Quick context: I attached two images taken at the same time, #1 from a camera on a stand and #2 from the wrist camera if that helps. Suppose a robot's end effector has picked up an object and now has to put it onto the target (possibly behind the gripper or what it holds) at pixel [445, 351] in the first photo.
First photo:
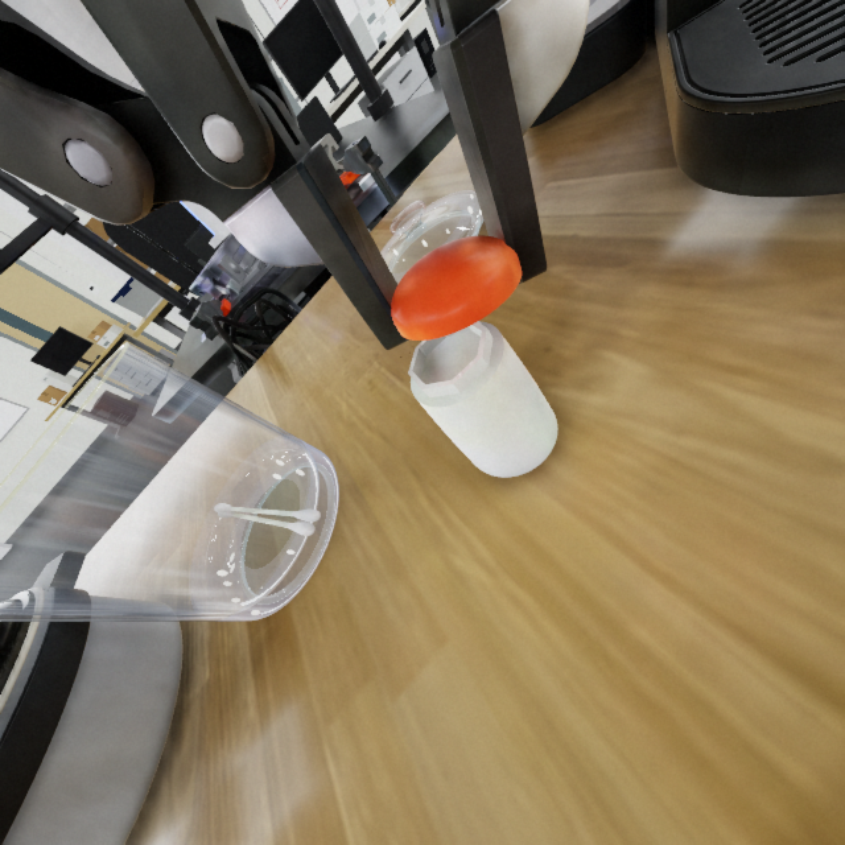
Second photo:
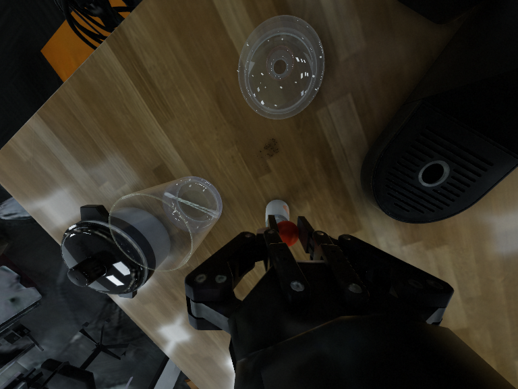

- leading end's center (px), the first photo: (456, 300)
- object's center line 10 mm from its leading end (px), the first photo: (437, 256)
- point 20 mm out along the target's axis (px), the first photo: (400, 293)
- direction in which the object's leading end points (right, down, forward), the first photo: [0.45, 0.65, 0.61]
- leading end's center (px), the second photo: (285, 233)
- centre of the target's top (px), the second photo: (277, 226)
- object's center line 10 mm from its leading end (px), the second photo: (287, 236)
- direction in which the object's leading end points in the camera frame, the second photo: [-0.01, -0.14, 0.99]
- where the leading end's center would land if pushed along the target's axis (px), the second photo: (285, 227)
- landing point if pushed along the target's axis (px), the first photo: (477, 334)

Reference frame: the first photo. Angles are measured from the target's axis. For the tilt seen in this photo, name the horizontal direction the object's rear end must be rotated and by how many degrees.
Left, 8.6°

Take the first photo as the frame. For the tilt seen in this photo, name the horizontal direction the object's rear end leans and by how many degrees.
Right, 8.6°

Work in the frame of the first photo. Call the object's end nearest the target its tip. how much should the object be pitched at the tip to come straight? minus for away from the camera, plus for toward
-8.9°

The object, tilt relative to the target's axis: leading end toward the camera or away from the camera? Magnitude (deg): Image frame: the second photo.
away, 9.6°

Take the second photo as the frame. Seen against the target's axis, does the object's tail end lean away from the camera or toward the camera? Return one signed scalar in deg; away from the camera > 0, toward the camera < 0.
-9.6
